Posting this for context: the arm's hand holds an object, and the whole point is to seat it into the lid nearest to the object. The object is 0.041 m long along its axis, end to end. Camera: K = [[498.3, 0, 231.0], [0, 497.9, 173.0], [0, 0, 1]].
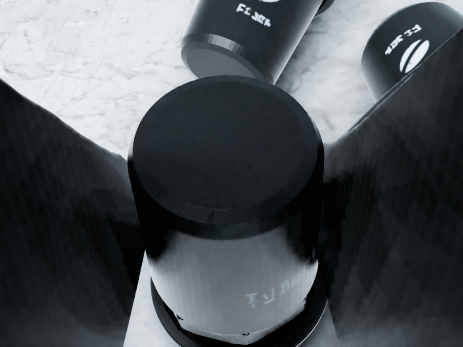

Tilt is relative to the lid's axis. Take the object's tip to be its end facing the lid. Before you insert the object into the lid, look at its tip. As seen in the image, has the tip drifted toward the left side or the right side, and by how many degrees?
The left side, 6 degrees

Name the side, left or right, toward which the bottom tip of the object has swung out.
left
